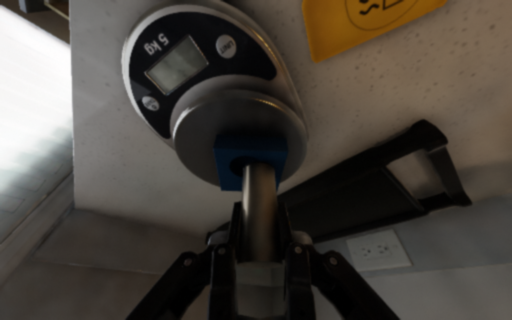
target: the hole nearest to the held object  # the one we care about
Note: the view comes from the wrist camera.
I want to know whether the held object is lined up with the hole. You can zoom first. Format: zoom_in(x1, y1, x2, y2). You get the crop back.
zoom_in(120, 110, 320, 310)
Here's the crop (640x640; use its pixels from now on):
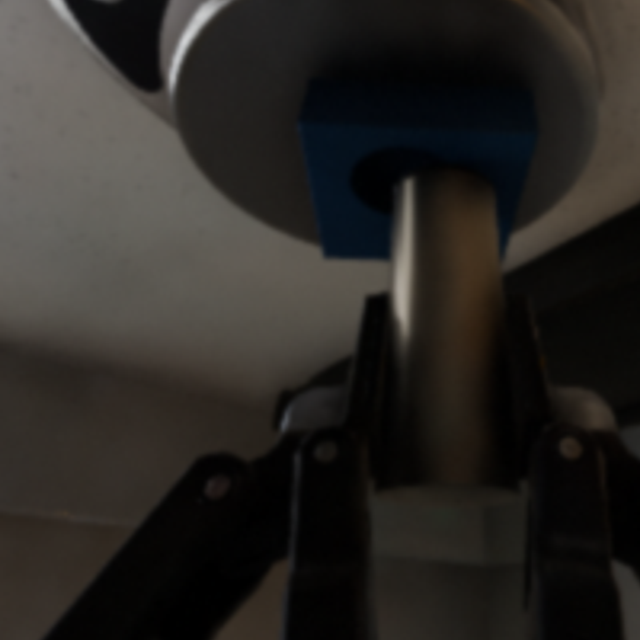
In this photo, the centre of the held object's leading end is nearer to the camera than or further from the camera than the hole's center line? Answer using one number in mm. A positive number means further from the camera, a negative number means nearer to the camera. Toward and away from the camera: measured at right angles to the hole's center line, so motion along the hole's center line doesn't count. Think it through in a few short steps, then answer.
Leading end at x=444, y=196, hole at x=404, y=184
Gap along the axis ≈ 1.5 mm
Pushed straight in, it lands at x=444, y=192
Its miss has a component of 6.0 px further from the camera
Scale that way ≈ 2.0 px/mm
Offset = 6.0 / 2.0 = 3.0 mm
So: 3.0
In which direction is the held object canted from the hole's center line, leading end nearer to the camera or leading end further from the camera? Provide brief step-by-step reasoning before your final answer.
If it were straight, the held object would be seen about 51° from end-on
It's seen about 53° from end-on
Its tail end leans 53 - 51 = 2° further from the camera, so its leading end points nearer to the camera
So: Nearer
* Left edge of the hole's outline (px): x=349, y=182
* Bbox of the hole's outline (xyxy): [349, 146, 459, 217]
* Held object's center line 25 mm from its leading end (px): x=444, y=266
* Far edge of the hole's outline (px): x=405, y=217
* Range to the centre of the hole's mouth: 16.4 cm
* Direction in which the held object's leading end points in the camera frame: [0.00, -0.76, 0.65]
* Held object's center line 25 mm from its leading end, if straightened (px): x=443, y=264
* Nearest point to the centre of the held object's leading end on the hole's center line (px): x=404, y=188
